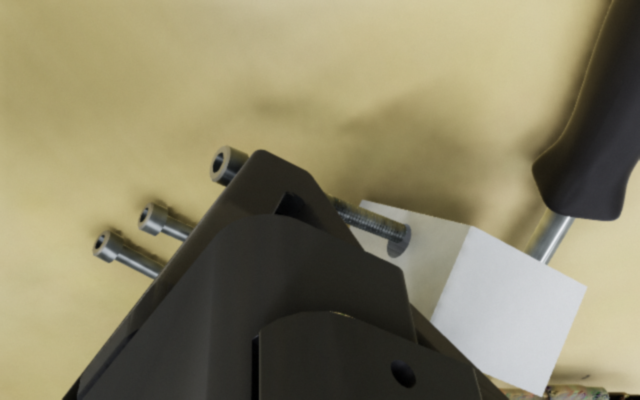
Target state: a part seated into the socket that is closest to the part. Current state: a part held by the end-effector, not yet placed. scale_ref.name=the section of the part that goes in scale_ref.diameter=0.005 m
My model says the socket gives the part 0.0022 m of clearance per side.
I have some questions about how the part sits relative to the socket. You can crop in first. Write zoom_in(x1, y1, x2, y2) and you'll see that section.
zoom_in(310, 150, 440, 280)
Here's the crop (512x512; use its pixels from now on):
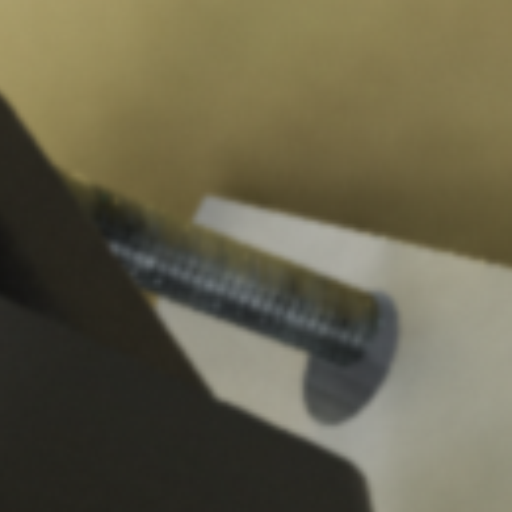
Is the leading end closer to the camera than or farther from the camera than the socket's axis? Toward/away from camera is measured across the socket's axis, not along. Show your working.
Leading end at (358, 330), socket at (350, 357)
Gap along the axis ≈ 1.3 mm
Pushed straight in, it lands at (374, 338)
Its miss has a component of 12.9 px closer to the camera
Scale that way ≈ 8.59 px/mm
Offset = 12.9 / 8.59 = 1.5 mm
So: Closer
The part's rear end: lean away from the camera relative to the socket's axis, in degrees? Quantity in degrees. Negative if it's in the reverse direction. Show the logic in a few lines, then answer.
Leading end at (358, 330)
10 mm back along its center line: (236, 282)
If it were straight, that would be at (234, 268)
The difference has a component of 7.6 px closer to the camera
At about 8.12 px/mm, that's 7.6 / 8.12 = 0.9 mm
Its rear end leans asin(0.9 / 10) = 5° that way, so its leading end points farther from the camera
So: -5
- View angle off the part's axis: 52°
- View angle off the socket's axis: 58°
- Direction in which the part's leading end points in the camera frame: [0.80, 0.31, 0.51]
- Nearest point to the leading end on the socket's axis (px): (335, 349)
